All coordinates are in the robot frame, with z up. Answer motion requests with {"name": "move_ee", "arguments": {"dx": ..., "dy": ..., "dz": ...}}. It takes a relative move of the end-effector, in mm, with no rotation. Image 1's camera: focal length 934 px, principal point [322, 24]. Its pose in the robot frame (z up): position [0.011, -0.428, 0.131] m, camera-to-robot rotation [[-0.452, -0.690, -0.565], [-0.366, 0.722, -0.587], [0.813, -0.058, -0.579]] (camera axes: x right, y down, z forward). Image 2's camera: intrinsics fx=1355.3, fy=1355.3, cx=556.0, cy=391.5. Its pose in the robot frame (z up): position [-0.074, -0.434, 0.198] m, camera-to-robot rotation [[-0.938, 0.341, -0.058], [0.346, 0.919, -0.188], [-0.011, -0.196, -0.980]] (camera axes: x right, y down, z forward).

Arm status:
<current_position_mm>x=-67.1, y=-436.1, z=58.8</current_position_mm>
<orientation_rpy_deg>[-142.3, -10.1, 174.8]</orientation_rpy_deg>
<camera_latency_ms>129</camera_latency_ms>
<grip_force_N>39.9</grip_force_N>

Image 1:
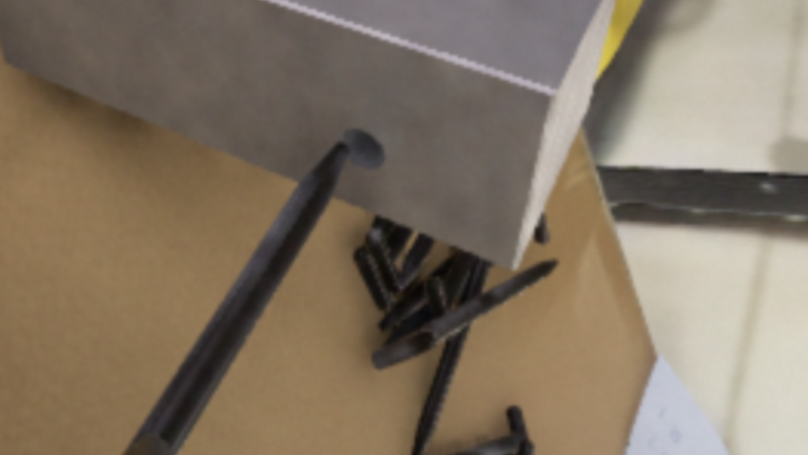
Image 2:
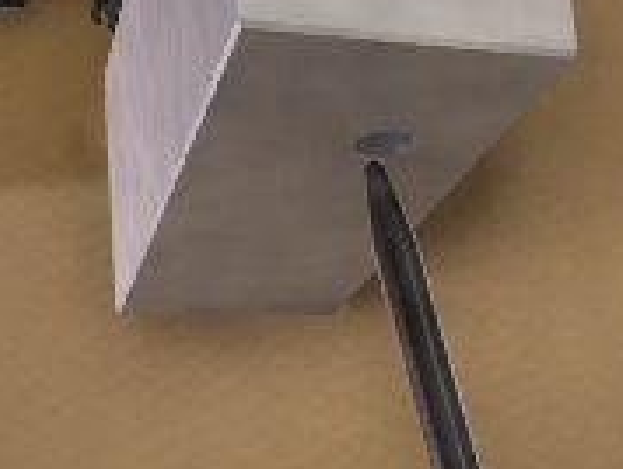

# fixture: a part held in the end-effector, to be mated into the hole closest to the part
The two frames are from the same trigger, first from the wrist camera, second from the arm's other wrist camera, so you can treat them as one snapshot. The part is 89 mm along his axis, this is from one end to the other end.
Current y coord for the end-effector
-436.1 mm
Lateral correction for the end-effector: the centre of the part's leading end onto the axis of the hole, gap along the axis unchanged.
{"name": "move_ee", "arguments": {"dx": -1.8, "dy": 0.4, "dz": 1.4}}
